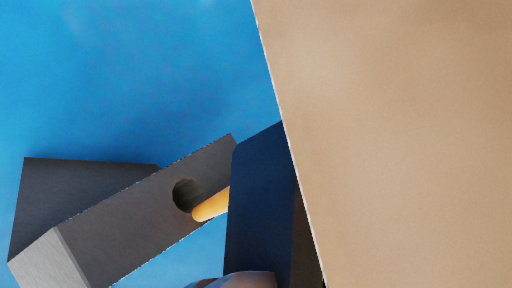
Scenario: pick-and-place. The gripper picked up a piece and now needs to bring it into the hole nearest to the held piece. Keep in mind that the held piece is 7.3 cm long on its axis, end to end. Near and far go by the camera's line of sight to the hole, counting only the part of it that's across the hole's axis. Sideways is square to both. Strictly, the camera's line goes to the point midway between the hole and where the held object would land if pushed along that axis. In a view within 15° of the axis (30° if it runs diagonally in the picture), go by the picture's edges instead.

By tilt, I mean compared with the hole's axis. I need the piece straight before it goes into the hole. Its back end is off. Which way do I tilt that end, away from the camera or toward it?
Toward the camera.

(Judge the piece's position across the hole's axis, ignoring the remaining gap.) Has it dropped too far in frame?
Yes

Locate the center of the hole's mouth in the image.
[188, 195]

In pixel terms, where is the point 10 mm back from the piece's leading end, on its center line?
[219, 203]

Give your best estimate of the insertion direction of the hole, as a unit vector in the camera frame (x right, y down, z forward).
[-0.55, 0.32, 0.77]

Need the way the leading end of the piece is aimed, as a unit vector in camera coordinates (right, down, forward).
[-0.58, 0.35, 0.73]

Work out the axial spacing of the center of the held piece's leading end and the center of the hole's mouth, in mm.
0.9 mm

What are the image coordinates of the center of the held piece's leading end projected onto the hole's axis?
[190, 194]
